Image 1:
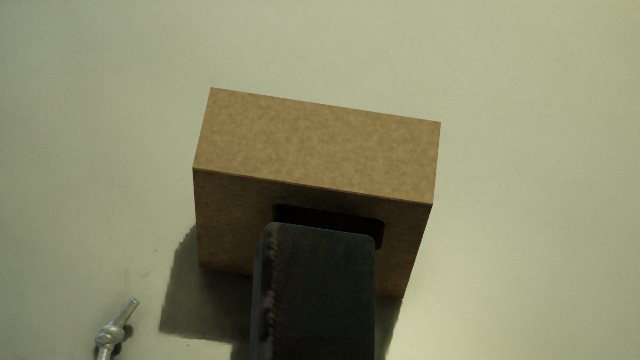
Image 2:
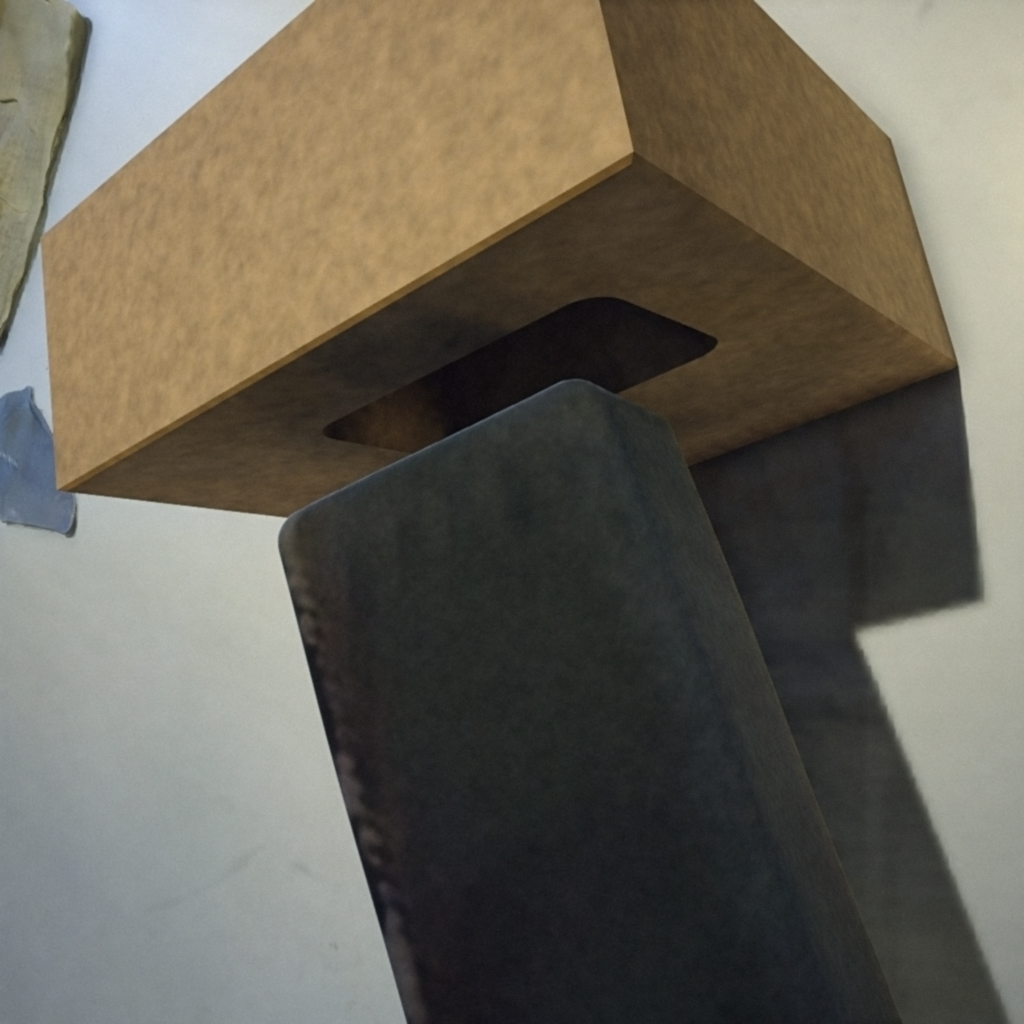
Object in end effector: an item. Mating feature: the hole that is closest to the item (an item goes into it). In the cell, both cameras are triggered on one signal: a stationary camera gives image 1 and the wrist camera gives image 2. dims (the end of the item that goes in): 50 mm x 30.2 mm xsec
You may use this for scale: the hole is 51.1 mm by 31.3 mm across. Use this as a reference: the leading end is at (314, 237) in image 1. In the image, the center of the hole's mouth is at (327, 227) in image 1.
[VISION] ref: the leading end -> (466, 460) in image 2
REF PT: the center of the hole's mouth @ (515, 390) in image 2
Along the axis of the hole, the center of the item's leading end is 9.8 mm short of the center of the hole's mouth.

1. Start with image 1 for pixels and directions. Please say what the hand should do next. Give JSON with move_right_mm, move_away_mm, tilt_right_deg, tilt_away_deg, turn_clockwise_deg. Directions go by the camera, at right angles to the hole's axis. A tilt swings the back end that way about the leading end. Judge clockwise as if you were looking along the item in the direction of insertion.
{"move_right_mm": 5.0, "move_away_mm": 7.2, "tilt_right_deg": -7, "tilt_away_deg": -4, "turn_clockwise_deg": -11}
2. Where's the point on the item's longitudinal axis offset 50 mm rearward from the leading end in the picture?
(311, 348)
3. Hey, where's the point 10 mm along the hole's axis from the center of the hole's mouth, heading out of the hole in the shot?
(324, 247)
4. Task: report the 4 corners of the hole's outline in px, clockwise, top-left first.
(272, 202), (387, 219), (379, 252), (270, 235)
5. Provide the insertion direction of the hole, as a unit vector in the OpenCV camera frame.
[0.14, -0.85, 0.51]
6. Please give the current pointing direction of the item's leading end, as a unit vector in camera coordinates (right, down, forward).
[0.02, -0.90, 0.44]
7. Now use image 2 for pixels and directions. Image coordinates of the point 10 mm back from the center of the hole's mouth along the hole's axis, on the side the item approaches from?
(528, 457)
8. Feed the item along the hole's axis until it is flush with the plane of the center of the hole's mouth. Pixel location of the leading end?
(454, 393)
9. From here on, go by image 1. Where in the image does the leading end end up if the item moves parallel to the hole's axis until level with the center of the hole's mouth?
(317, 218)
